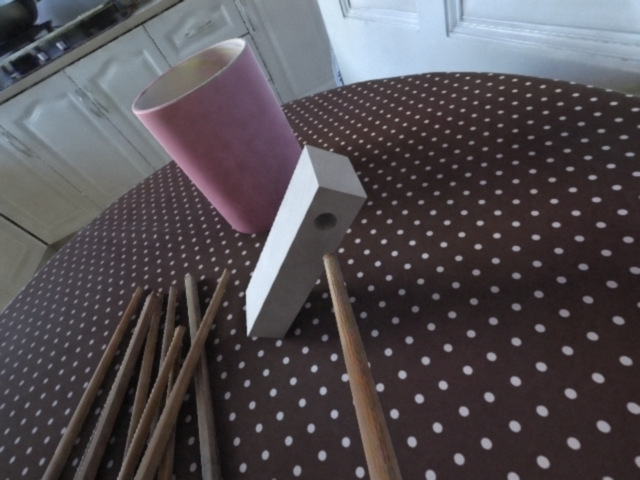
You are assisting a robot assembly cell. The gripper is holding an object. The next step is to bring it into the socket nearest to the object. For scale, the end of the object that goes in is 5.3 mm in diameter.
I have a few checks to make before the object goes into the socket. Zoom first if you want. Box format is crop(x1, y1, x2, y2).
crop(240, 160, 400, 320)
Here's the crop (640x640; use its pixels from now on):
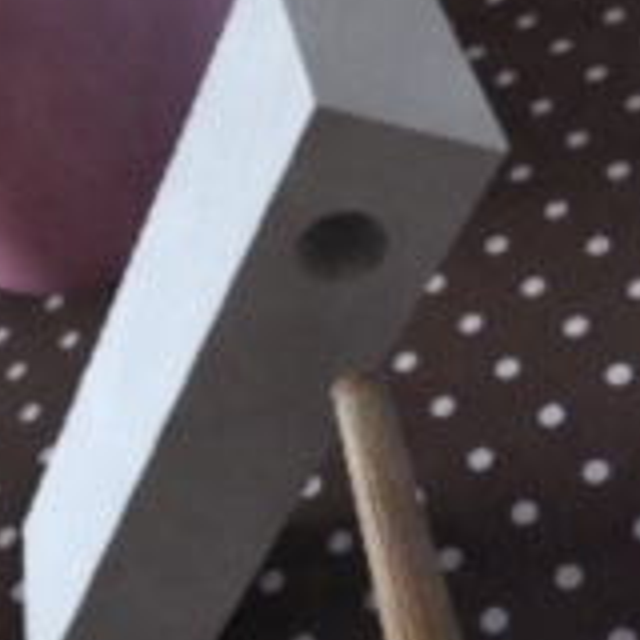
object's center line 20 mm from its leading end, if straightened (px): [410, 565]
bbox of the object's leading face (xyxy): [332, 366, 384, 402]
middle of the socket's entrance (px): [341, 248]

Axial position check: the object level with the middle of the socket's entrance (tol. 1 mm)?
no
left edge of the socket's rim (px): [295, 261]
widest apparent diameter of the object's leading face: 53 px
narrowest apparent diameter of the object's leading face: 35 px

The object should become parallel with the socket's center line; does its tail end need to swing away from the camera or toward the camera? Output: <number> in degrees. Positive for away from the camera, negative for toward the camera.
0

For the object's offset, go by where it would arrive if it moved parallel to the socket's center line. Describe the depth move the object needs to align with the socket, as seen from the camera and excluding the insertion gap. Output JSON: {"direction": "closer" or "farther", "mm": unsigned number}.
{"direction": "closer", "mm": 1.7}
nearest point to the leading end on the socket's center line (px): [377, 365]
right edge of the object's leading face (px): [384, 377]
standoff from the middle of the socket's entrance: 16.3 mm

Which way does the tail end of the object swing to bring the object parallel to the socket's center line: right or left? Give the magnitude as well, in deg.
right, 1°
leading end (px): [358, 384]
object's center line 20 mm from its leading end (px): [405, 566]
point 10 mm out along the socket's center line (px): [362, 317]
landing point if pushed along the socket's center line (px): [324, 266]
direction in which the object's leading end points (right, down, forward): [-0.17, -0.69, 0.71]
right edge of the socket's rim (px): [387, 234]
